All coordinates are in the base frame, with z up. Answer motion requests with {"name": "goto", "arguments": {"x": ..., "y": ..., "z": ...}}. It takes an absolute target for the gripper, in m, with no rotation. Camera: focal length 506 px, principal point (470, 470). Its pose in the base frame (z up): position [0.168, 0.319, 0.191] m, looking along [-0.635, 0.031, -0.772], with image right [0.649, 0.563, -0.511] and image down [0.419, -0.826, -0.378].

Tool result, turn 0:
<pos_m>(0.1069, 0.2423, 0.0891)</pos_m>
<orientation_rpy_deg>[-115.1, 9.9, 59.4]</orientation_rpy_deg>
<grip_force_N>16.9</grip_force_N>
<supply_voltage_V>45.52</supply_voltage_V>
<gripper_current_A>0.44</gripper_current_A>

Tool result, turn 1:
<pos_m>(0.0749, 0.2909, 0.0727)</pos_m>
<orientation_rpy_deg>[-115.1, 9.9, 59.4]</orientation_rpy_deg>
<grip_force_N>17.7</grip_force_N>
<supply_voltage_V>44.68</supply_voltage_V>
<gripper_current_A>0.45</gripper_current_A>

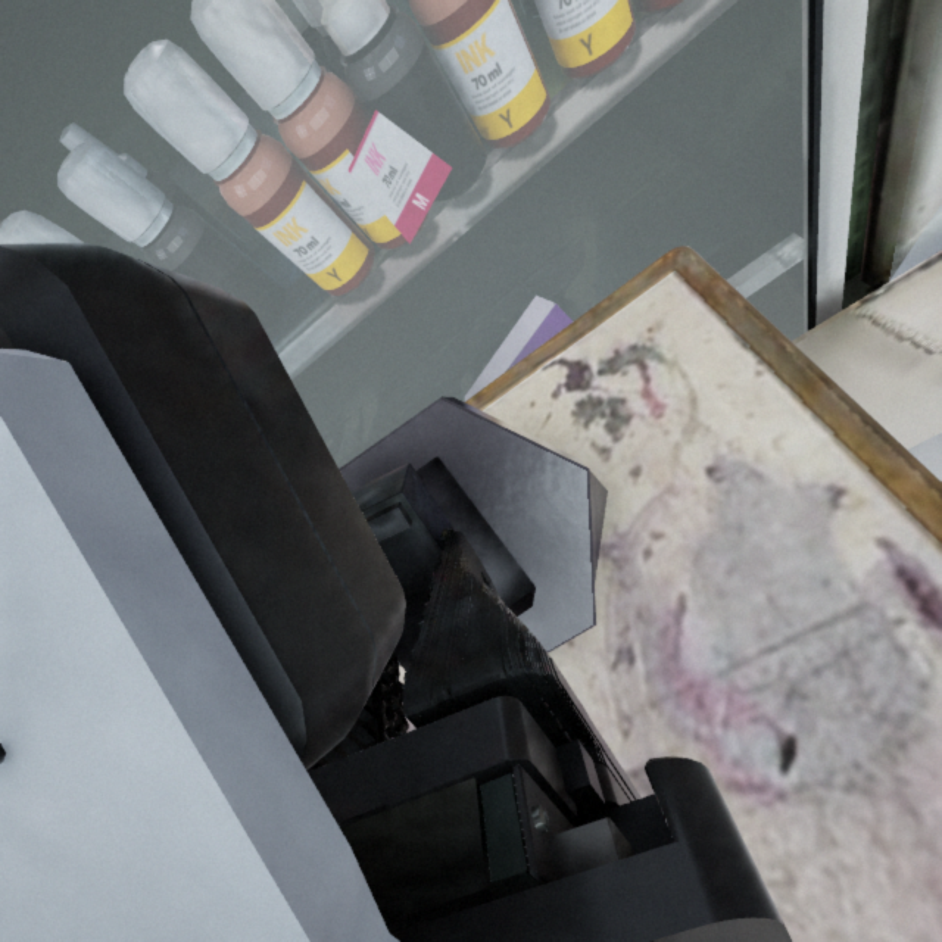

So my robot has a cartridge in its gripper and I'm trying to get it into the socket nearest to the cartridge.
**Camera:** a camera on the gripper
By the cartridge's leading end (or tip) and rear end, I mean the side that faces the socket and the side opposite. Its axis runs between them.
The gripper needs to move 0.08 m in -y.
{"name": "goto", "arguments": {"x": 0.0749, "y": 0.2109, "z": 0.0727}}
